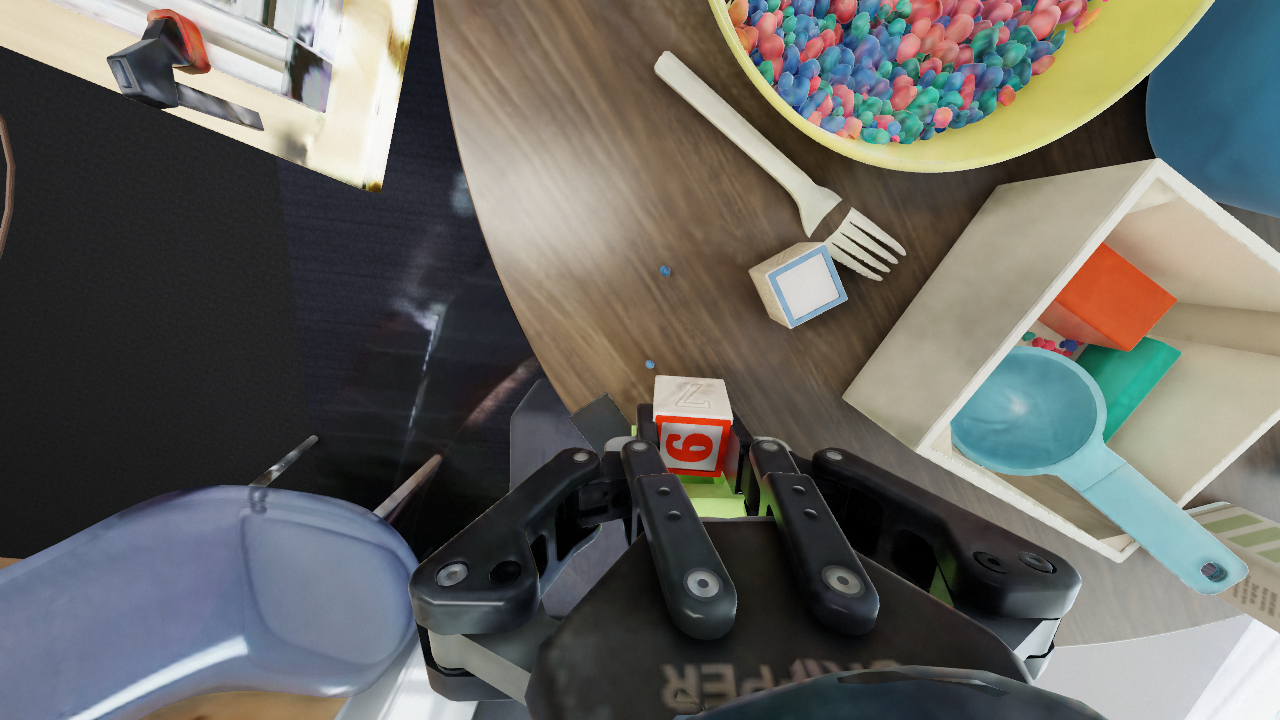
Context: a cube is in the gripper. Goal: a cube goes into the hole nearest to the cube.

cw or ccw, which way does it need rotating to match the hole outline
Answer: ccw
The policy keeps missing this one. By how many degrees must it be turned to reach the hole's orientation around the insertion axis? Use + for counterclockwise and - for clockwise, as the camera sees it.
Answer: 4°
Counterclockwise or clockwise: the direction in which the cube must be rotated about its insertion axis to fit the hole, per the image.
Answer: counterclockwise
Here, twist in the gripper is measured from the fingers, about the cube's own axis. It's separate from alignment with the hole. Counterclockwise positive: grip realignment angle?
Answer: +6°
